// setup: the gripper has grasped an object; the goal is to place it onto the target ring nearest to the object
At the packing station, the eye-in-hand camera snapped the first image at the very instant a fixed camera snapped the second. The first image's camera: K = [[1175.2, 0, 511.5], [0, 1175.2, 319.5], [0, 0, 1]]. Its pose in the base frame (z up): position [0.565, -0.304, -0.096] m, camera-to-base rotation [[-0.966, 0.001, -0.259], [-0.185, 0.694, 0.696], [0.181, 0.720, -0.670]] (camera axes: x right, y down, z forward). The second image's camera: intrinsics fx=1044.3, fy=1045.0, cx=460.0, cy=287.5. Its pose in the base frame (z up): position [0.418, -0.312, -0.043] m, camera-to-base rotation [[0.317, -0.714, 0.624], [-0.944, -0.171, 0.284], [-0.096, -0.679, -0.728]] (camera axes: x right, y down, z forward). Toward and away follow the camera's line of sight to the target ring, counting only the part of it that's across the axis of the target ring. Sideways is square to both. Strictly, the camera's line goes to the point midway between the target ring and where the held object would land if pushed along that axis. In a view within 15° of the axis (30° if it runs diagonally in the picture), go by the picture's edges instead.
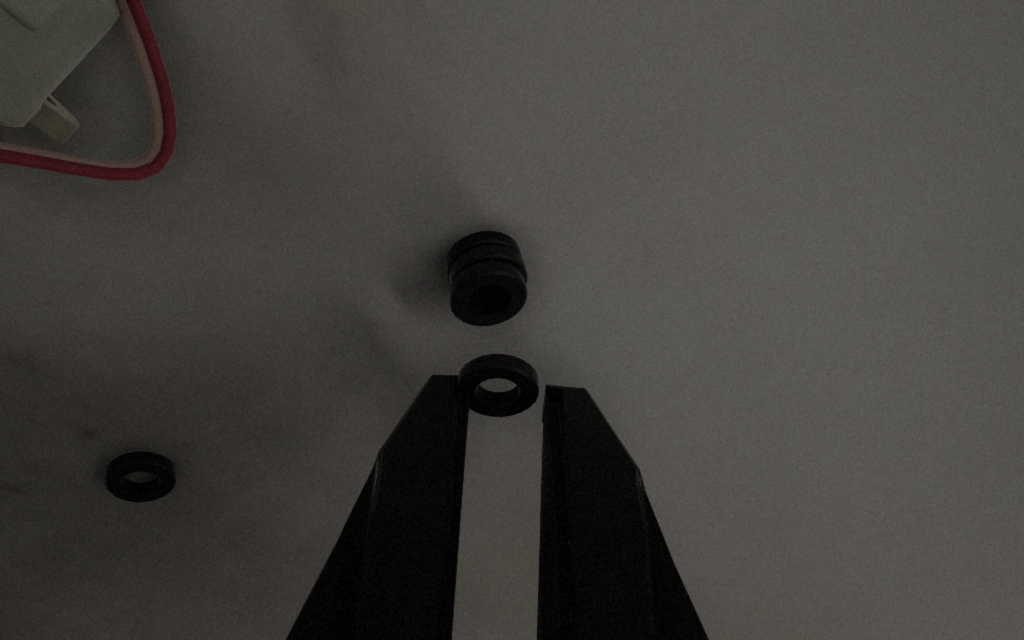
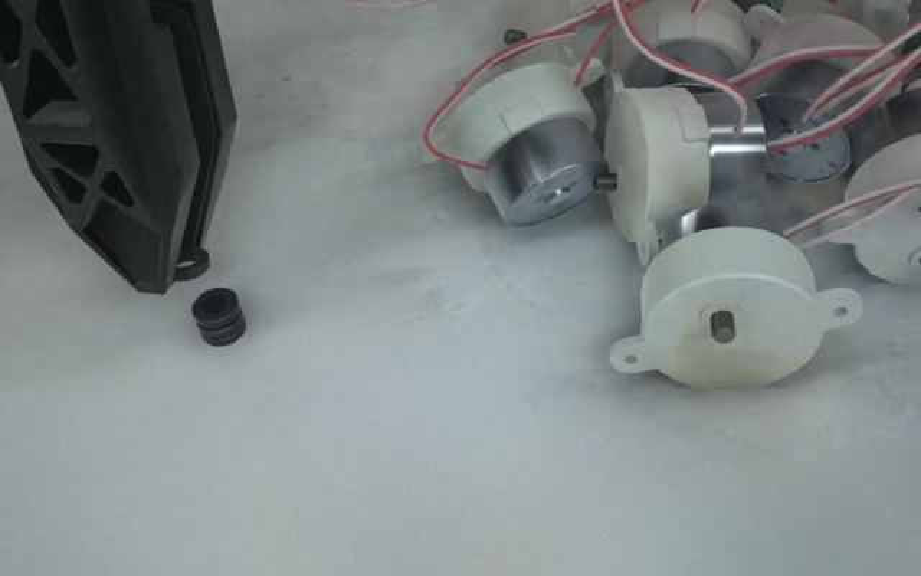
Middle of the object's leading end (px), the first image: [498, 378]
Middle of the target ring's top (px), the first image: [489, 300]
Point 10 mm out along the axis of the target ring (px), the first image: [503, 362]
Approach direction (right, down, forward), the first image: [-0.18, -0.72, 0.67]
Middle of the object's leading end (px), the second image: [186, 268]
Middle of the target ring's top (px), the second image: [214, 304]
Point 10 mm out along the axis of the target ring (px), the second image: [201, 269]
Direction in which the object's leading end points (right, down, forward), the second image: [0.08, 0.81, 0.58]
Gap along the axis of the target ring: 10 mm
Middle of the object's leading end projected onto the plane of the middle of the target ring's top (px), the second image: [200, 301]
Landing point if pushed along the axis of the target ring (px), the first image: [484, 319]
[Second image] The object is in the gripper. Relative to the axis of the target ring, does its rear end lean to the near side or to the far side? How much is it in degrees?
Far side, 9.6°
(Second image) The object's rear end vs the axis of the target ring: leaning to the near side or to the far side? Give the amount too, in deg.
Far side, 9.6°
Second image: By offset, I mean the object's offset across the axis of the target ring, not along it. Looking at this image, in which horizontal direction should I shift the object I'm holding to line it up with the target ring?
To the right.
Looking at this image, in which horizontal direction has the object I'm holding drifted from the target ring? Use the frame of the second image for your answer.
To the left.
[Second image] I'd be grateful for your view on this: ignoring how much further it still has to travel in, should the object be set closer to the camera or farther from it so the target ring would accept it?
closer
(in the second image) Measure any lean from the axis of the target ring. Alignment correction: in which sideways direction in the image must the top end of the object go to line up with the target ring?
Left
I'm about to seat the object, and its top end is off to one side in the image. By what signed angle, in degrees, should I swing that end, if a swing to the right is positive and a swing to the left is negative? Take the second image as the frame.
-5.6°
